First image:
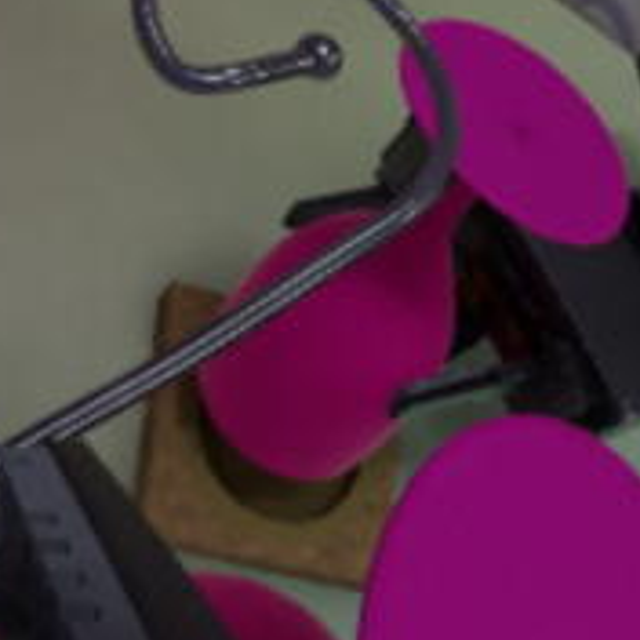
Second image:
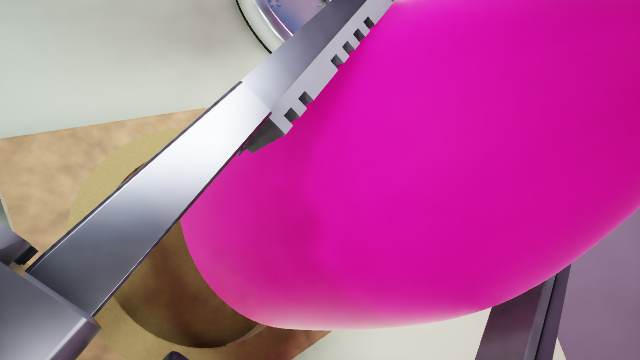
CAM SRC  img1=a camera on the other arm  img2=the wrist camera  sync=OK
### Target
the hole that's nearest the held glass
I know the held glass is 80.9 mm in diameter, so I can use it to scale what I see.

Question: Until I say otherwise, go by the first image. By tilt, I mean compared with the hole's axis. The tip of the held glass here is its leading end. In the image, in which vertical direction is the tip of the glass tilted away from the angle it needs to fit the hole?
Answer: Down

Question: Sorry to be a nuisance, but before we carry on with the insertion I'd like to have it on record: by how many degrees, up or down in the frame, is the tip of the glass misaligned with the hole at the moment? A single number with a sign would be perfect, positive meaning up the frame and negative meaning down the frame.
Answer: -9°
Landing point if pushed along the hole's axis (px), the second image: (249, 237)
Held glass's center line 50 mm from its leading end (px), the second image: (402, 165)
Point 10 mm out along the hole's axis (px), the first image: (292, 424)

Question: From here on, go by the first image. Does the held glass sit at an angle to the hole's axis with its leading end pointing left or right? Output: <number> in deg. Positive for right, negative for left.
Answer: -1

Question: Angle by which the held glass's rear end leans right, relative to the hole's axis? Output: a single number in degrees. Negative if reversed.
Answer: 1
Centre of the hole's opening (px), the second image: (213, 238)
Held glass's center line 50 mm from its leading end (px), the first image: (345, 325)
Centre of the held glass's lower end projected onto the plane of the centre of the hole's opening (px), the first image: (254, 411)
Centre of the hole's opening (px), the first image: (283, 430)
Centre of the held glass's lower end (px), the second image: (294, 205)
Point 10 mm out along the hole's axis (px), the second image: (222, 231)
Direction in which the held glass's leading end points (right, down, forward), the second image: [-0.59, 0.25, 0.76]
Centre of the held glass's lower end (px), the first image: (290, 385)

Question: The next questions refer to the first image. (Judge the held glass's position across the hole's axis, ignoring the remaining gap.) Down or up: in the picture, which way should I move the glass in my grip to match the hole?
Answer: down

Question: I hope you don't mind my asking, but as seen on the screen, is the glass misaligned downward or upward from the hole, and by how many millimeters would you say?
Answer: Upward, 7.8 mm

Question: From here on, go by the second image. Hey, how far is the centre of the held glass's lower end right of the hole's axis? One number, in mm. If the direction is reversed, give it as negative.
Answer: 15.4
